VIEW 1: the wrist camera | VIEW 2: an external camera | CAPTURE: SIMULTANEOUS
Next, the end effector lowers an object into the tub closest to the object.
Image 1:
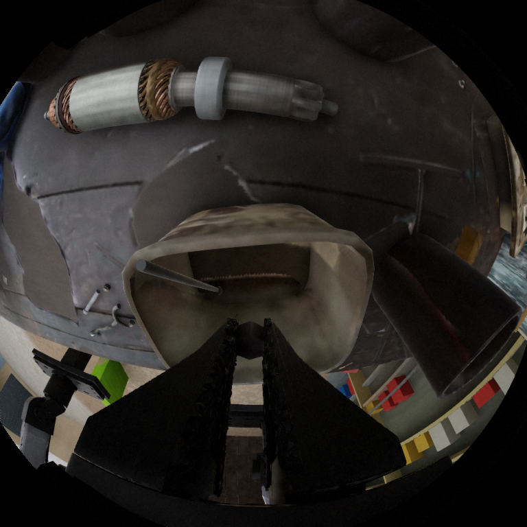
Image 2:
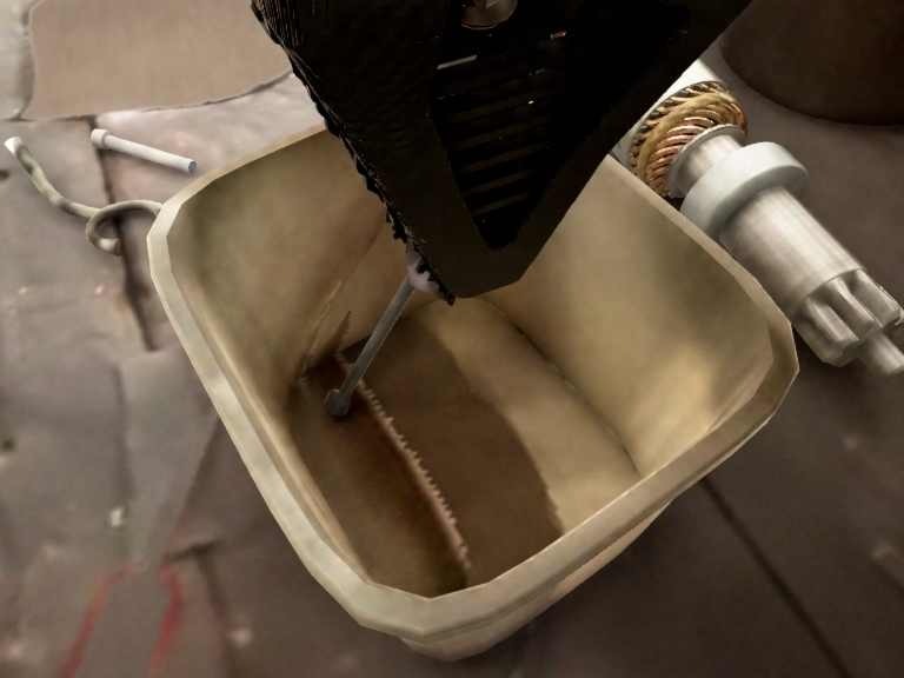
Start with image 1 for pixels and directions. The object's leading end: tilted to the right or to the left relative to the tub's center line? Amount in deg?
4° right
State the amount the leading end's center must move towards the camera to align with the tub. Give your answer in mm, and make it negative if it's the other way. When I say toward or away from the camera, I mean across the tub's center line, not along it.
-1.0
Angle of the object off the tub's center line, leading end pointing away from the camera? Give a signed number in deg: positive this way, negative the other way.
+1
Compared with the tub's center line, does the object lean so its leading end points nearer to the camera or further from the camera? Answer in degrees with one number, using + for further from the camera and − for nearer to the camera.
+1
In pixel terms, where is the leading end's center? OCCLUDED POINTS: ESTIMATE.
x=250, y=334
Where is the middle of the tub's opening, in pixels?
x=252, y=334
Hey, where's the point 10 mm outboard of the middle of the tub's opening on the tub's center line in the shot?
x=252, y=350
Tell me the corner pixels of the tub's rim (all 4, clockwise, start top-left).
x=116, y=259, x=375, y=237, x=340, y=369, x=179, y=381
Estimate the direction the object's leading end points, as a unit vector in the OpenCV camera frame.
[0.00, -0.46, 0.89]
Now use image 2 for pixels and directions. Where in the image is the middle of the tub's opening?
x=447, y=276
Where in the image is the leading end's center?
x=449, y=269
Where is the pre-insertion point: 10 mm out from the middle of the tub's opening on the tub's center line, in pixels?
x=445, y=242
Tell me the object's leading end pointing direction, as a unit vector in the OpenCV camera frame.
[0.04, 0.62, 0.78]
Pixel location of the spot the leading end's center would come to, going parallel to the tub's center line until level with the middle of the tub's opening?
x=450, y=271
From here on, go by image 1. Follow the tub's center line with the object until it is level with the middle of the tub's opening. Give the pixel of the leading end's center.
x=250, y=333
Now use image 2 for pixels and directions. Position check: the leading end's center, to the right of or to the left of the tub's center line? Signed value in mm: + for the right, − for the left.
+0.5
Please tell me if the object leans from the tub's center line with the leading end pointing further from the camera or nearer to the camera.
nearer
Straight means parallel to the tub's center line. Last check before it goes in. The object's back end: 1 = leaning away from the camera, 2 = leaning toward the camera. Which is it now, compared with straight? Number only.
1
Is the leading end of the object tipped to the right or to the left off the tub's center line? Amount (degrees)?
1° right
